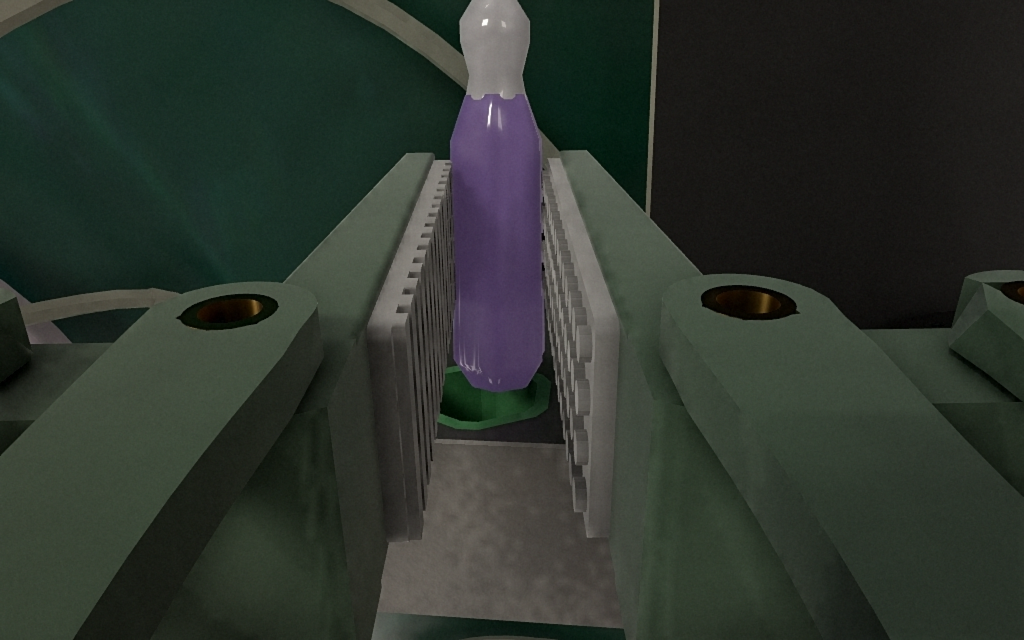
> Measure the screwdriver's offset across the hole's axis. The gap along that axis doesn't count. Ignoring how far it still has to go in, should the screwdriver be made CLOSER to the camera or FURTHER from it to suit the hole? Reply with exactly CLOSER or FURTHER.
FURTHER
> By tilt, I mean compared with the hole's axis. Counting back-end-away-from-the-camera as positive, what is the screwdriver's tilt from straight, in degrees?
7 degrees
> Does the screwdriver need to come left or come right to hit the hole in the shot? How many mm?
Left, 3.7 mm
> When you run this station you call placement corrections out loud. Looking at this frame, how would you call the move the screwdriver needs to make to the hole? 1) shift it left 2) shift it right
1
